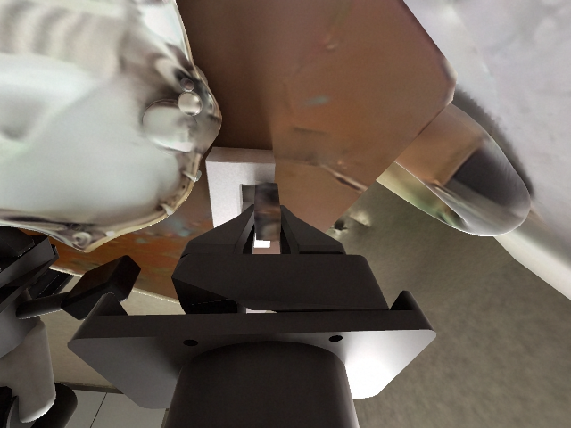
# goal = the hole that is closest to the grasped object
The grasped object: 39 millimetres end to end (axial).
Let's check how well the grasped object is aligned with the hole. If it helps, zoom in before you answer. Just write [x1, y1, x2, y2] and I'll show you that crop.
[220, 150, 320, 250]
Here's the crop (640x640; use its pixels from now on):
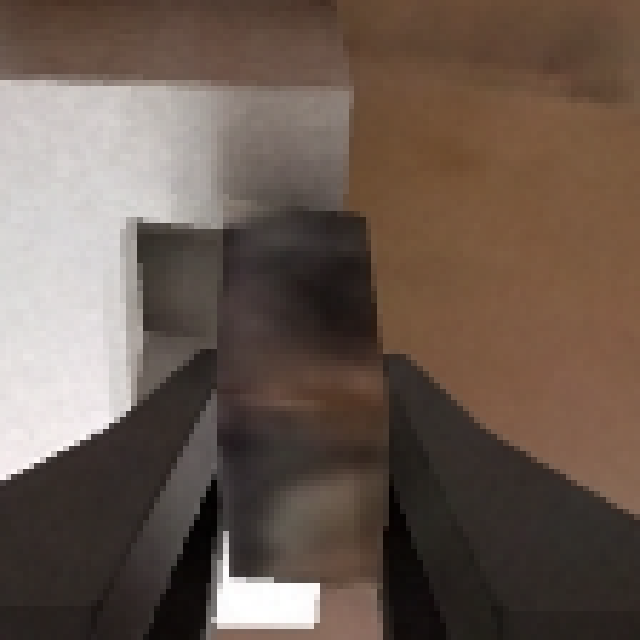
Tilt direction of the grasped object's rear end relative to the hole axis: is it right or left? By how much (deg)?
0°
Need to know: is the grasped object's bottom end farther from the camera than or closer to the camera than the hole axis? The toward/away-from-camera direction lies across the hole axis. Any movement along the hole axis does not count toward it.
closer
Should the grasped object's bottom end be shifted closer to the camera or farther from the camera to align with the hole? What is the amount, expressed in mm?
farther, 5.0 mm
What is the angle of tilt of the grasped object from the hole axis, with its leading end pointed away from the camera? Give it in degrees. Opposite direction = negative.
+2
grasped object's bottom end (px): (294, 303)
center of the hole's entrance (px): (209, 333)
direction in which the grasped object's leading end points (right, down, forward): [-0.11, -0.53, 0.84]
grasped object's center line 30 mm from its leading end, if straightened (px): (303, 437)
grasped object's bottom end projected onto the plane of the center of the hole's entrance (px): (294, 299)
